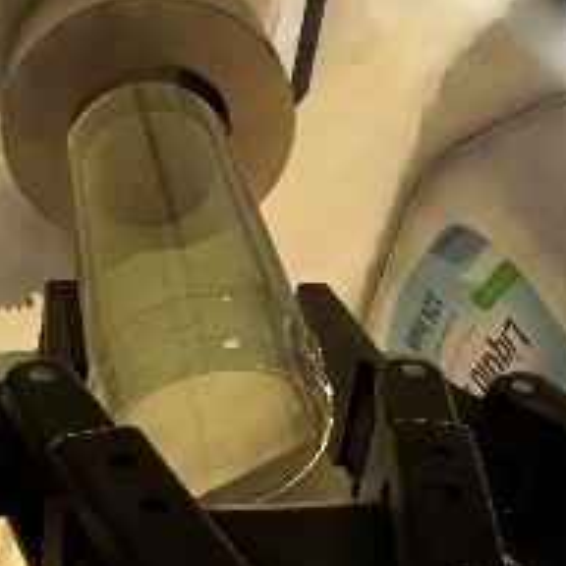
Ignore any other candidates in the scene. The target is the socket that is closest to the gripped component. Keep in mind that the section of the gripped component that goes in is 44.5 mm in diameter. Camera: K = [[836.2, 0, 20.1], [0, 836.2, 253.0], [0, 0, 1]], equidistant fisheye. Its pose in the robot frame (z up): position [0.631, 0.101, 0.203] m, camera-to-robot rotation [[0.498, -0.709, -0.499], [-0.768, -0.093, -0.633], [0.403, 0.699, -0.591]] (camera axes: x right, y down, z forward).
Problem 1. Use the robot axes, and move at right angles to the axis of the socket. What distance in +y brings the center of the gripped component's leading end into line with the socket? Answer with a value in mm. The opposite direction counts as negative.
-1.3
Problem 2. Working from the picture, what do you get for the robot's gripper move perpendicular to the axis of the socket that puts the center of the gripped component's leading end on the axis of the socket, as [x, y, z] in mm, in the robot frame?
[1.1, -1.3, 0.8]
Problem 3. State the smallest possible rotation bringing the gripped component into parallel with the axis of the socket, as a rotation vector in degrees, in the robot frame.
[-2, -3, 2]
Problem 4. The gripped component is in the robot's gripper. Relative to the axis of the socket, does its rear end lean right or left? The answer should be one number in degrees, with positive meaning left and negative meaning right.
-4
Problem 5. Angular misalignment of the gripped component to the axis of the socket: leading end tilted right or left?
Left
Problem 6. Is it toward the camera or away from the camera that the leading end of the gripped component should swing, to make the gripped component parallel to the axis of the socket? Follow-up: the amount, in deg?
1° toward
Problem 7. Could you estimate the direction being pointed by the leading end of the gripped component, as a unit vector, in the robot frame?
[0.02, -0.45, -0.89]
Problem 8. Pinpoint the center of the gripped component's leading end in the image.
(146, 154)
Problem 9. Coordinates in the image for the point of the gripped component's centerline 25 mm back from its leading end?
(158, 205)
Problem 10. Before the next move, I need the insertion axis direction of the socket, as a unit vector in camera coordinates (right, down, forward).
[0.06, -0.62, 0.78]
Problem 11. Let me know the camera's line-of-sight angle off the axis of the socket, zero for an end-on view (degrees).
30
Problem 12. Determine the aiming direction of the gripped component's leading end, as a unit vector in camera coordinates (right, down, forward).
[0.00, -0.59, 0.81]
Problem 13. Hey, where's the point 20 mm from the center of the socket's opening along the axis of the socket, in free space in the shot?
(155, 174)
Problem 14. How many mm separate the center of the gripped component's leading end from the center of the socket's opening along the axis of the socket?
10.2 mm
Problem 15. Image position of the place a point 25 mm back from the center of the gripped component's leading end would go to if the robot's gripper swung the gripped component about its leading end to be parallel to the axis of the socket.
(152, 208)
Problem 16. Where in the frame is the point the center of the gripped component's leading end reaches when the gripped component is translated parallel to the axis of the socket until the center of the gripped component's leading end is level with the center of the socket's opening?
(143, 135)
